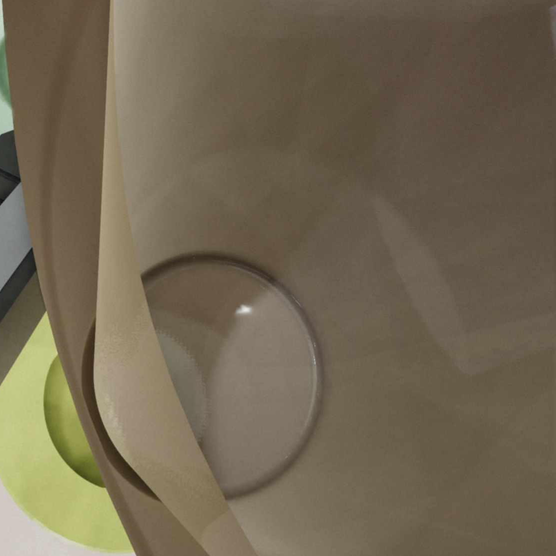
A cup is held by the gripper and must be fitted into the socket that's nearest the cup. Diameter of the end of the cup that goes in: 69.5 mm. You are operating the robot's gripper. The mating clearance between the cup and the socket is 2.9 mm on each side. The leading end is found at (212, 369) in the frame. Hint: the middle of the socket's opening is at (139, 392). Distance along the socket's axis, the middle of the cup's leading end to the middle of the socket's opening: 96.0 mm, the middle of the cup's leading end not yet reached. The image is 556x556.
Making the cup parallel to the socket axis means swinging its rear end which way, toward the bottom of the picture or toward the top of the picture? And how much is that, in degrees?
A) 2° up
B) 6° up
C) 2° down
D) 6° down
A
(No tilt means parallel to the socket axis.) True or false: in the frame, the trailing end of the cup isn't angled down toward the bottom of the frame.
False
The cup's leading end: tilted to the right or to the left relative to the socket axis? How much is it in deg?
Right, 4°
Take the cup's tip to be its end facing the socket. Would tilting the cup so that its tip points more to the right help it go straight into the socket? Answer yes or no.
no
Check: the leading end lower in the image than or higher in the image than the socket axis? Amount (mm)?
Lower, 5 mm
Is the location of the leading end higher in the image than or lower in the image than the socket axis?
Lower
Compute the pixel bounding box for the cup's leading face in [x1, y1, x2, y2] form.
[82, 250, 325, 510]
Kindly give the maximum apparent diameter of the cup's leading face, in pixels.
261 px
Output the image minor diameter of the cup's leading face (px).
243 px
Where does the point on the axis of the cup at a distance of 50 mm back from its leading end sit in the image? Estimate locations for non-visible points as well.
(294, 334)
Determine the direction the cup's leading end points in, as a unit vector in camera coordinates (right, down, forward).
[-0.32, 0.34, 0.88]
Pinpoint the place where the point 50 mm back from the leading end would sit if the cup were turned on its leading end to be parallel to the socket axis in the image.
(309, 327)
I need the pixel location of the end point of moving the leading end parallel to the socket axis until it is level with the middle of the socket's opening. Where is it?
(133, 403)
